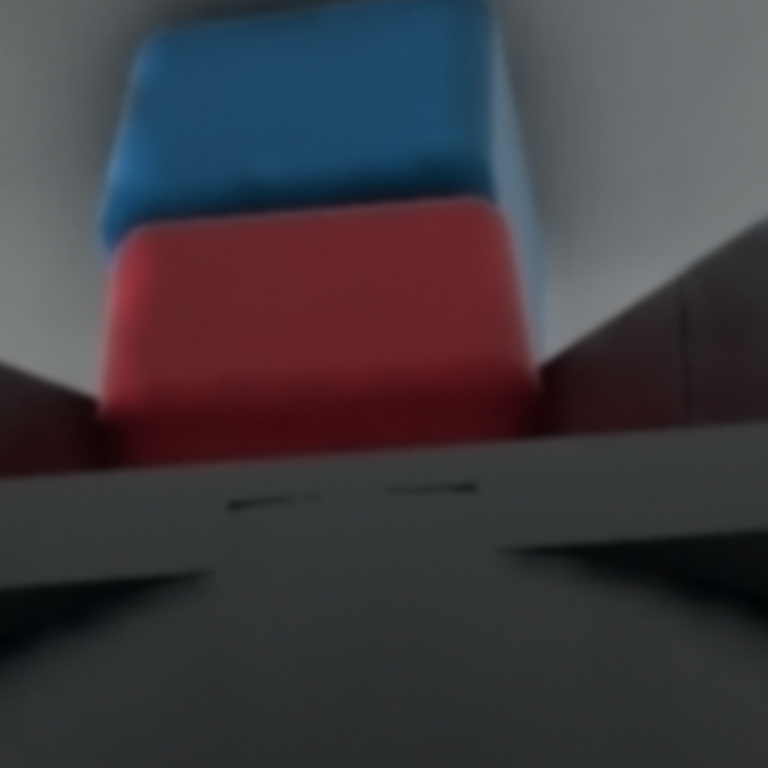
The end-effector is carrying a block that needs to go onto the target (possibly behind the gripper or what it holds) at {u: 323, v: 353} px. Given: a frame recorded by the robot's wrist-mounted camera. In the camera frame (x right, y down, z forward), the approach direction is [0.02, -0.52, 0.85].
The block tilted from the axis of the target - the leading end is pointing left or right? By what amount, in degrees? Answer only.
Left, 3.8°

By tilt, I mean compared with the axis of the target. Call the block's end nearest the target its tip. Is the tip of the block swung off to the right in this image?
No.

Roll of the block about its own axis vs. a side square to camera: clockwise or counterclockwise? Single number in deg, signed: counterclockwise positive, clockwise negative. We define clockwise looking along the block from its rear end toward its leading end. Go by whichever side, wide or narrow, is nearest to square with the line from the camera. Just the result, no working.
2.8

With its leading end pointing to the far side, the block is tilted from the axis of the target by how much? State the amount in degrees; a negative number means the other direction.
8.4

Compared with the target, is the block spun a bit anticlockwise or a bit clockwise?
clockwise

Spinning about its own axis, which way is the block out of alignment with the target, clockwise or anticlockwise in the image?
It's out clockwise.

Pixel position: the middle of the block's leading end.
(327, 381)

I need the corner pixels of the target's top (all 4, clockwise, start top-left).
(94, 225), (477, 171), (541, 474), (181, 521)

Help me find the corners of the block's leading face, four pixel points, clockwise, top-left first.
(116, 217), (503, 185), (526, 535), (160, 567)

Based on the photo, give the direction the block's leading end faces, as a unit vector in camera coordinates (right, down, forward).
[-0.06, -0.40, 0.92]

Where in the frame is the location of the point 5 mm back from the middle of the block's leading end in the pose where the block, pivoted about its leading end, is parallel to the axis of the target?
(322, 428)

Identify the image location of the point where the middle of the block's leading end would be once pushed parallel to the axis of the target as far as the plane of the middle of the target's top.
(332, 332)
